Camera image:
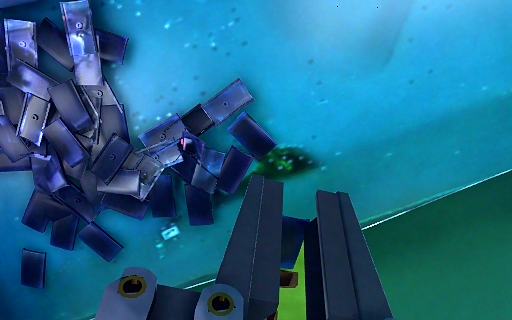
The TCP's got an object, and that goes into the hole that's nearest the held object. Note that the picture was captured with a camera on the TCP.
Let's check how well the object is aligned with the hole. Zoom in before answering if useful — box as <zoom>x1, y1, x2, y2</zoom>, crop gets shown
<zoom>200, 190, 320, 310</zoom>
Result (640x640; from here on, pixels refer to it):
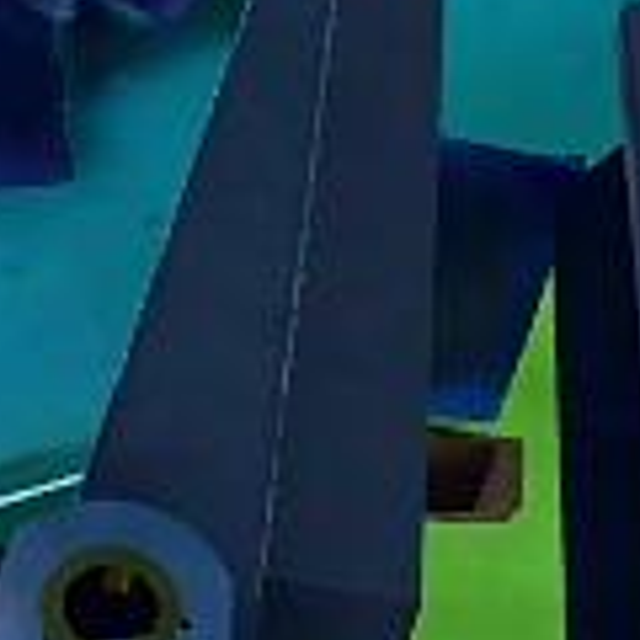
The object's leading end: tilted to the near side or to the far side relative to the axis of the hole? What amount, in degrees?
Near side, 13 degrees
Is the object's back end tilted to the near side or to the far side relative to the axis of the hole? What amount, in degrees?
Far side, 13 degrees
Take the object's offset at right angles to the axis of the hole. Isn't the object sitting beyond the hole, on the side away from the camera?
Yes
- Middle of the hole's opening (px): (381, 464)
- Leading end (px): (405, 401)
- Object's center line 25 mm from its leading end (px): (477, 172)
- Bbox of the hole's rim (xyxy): [263, 411, 497, 511]
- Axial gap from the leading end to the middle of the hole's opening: 3.3 mm
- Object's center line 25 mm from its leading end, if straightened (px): (456, 222)
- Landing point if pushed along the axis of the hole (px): (399, 422)
